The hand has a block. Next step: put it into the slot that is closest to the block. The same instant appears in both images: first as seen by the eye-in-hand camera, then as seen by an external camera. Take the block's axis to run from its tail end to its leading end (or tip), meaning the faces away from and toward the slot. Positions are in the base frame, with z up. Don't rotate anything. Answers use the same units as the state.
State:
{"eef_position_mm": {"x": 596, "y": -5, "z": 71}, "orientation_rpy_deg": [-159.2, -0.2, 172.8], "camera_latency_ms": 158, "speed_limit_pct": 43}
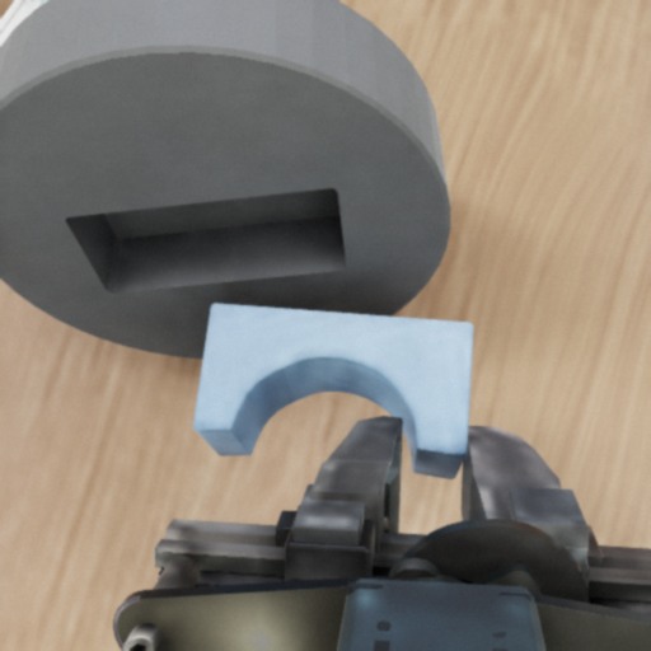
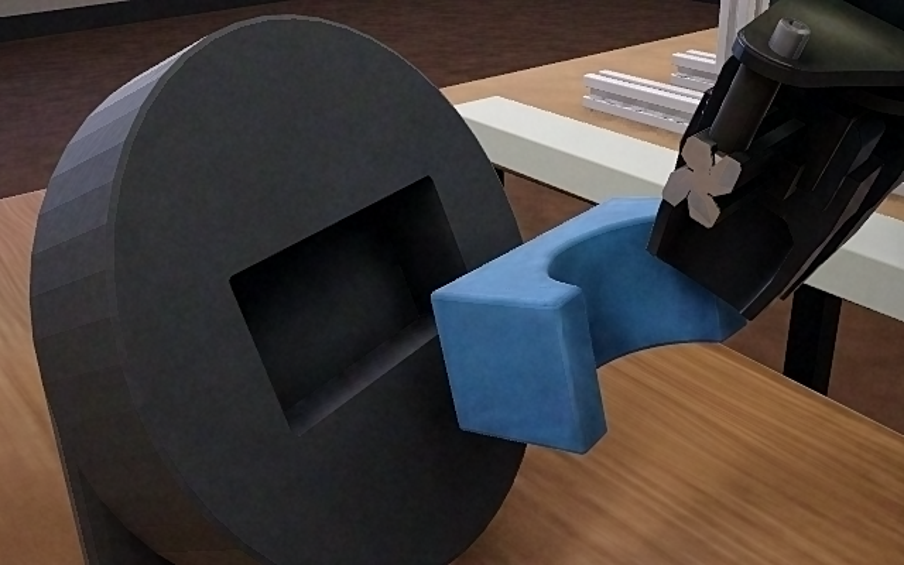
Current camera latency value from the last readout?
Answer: 158 ms
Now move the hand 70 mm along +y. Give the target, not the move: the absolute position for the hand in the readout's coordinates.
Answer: {"x": 596, "y": 65, "z": 71}
